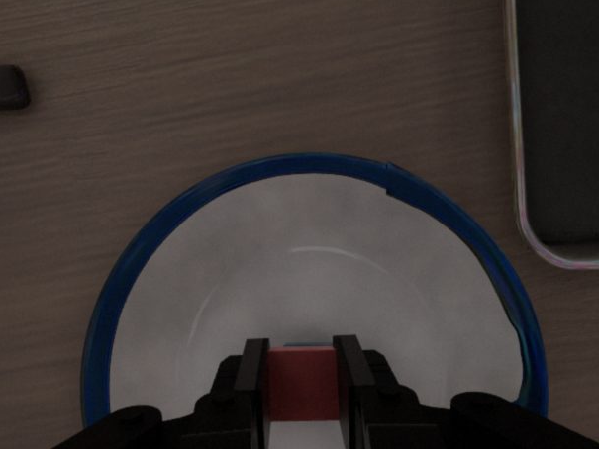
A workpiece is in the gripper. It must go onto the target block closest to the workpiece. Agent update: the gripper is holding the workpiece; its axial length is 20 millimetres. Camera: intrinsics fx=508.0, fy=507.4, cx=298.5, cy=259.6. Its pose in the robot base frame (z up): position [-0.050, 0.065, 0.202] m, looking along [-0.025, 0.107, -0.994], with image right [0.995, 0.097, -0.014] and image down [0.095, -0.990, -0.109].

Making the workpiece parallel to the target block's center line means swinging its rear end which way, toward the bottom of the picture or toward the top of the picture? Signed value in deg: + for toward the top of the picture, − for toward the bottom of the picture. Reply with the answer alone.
+0.1
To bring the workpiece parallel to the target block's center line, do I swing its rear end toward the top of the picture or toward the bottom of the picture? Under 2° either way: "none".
none
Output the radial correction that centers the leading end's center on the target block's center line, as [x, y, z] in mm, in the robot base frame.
[3.7, 0.3, 0.0]
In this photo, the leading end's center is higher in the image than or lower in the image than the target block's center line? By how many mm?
Higher, 0.1 mm
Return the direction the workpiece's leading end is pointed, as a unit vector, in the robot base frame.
[-0.01, 0.00, -1.00]
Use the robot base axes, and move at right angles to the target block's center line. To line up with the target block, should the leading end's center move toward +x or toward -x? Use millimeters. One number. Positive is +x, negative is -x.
+3.7
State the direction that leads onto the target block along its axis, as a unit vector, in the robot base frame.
[0.00, 0.00, -1.00]
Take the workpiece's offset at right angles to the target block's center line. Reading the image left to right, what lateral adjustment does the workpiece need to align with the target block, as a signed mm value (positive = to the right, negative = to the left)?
+3.7 mm
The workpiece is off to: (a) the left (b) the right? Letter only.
a
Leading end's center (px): (302, 377)
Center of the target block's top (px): (313, 376)
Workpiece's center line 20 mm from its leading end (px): (302, 385)
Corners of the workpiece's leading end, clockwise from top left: (270, 346), (333, 345), (334, 407), (271, 409)
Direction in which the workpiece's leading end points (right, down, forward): [0.00, 0.11, 0.99]
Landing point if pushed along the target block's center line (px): (302, 376)
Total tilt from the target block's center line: 0.7°
